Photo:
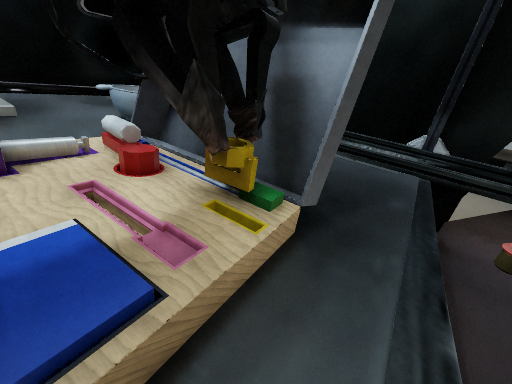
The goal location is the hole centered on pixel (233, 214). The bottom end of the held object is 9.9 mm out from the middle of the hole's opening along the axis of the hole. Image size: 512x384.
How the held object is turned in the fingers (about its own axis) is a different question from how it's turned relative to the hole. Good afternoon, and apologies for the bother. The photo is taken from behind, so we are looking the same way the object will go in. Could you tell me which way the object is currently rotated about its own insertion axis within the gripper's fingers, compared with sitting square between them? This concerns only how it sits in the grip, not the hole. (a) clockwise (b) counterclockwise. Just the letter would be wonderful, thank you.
b

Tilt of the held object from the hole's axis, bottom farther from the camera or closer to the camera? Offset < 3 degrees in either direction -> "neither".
neither

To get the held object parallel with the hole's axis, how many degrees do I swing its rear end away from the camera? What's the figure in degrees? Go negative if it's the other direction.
1

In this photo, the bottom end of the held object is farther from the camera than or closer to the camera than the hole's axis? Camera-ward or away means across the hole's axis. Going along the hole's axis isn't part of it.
farther

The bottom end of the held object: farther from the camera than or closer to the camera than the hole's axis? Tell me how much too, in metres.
0.0254 m farther

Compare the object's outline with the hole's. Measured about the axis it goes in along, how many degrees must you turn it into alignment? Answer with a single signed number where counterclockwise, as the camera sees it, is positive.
-6 degrees

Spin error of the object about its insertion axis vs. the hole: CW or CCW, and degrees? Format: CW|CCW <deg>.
CCW 6

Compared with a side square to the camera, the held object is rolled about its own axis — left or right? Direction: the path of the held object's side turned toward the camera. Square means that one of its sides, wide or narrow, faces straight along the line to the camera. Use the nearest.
left
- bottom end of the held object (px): (228, 182)
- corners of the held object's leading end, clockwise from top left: (204, 175), (210, 173), (253, 188), (248, 192)
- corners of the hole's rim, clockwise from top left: (204, 205), (215, 200), (264, 224), (255, 231)
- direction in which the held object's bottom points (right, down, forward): [-0.14, 0.88, 0.44]
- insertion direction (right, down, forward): [-0.15, 0.89, 0.43]
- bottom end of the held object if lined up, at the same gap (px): (235, 200)
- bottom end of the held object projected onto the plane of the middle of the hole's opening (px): (226, 195)
